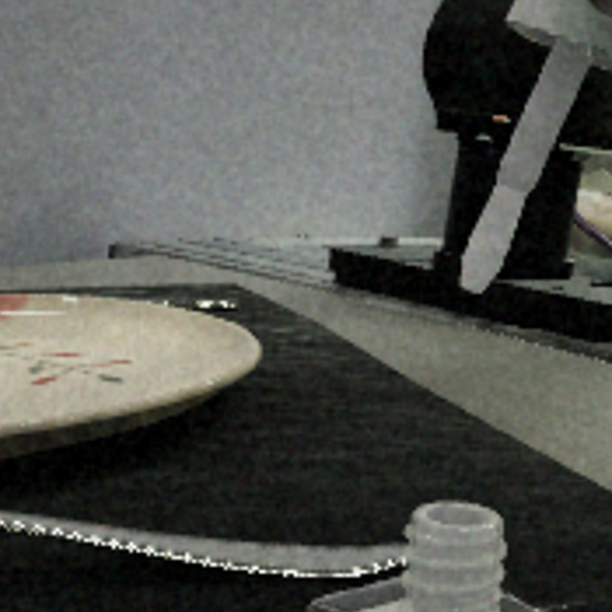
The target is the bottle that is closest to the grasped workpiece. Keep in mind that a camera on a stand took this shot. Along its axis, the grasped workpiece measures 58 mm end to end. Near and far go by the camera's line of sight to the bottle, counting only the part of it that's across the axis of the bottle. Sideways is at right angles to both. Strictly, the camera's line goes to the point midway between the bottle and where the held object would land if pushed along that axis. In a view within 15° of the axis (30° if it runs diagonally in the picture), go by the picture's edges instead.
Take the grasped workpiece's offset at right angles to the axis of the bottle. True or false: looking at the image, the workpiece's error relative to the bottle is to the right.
False
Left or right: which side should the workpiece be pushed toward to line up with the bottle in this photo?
right
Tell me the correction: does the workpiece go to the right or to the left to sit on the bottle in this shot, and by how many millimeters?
To the right, 1.5 millimeters
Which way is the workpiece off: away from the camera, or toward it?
toward
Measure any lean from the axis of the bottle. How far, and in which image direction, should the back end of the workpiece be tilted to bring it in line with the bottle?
14° to the left
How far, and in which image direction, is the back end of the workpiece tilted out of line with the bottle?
14° to the right
